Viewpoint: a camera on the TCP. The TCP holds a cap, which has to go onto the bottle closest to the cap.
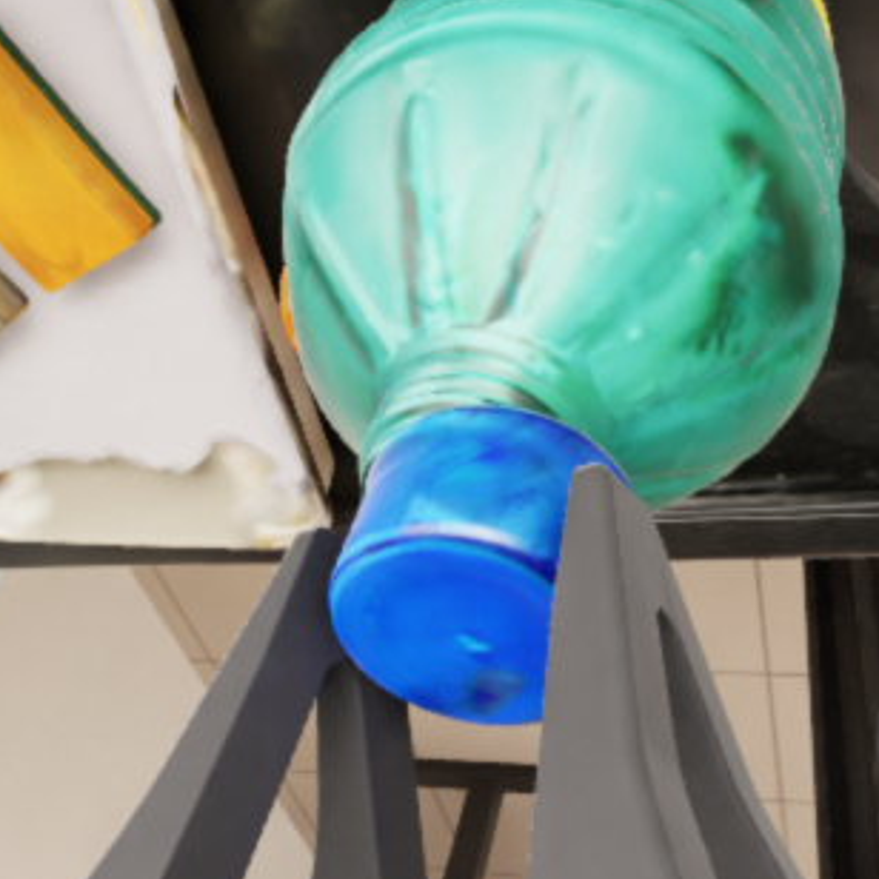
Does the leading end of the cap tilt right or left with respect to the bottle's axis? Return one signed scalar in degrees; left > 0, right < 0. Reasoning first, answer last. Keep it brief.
Leading end at [505, 514]
20 mm back along its center line: [467, 638]
If it were straight, that would be at [464, 638]
The difference has a component of 2.9 px right
At about 9.27 px/mm, that's 2.9 / 9.27 = 0.3 mm
Its back end leans asin(0.3 / 20) = 1° that way, so its leading end points left
Final answer: 1

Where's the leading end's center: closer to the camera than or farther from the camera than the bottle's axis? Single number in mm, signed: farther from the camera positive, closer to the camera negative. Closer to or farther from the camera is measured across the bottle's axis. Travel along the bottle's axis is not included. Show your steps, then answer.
Leading end at [505, 514], bottle at [457, 515]
Gap along the axis ≈ 1.7 mm
Pushed straight on, it lands at [507, 505]
Its miss has a component of 26.6 px closer to the camera
Scale that way ≈ 5.57 px/mm
Offset = 26.6 / 5.57 = 4.8 mm
Final answer: -4.8
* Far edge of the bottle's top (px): [435, 581]
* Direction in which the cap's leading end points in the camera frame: [0.19, -0.59, 0.78]
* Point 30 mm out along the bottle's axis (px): [383, 710]
